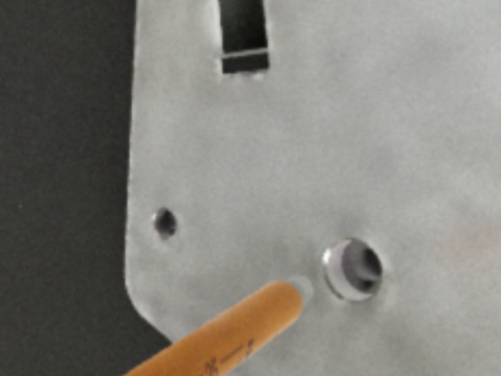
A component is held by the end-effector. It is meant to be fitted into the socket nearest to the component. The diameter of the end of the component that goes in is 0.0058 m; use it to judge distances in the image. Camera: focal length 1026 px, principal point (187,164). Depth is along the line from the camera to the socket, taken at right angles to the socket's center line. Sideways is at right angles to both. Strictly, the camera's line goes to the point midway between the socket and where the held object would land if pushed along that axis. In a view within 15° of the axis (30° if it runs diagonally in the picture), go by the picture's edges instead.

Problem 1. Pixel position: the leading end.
(302,287)
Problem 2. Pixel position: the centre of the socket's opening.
(352,270)
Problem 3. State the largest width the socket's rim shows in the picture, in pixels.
62 px
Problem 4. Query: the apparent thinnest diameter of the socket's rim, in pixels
53 px
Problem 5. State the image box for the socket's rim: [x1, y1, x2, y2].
[325, 240, 380, 300]
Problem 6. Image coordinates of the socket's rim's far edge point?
(327,279)
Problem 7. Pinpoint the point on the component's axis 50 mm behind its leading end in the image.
(186,369)
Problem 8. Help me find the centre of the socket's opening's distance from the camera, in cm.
20.3 cm
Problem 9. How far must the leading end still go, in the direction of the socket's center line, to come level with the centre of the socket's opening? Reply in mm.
19 mm
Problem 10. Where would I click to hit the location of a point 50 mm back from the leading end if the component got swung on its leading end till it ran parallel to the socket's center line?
(120,353)
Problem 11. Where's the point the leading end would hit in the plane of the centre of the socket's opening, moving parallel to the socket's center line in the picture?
(352,269)
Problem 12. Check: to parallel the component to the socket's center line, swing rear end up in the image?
Yes
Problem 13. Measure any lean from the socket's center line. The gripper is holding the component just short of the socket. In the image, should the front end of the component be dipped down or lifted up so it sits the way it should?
down
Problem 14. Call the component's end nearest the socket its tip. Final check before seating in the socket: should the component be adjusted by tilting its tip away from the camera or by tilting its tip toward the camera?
It should be adjusted by tilting its tip 11.1° toward the camera.
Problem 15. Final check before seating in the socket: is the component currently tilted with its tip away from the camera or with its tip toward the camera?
It is tilted with its tip 11.1° away from the camera.
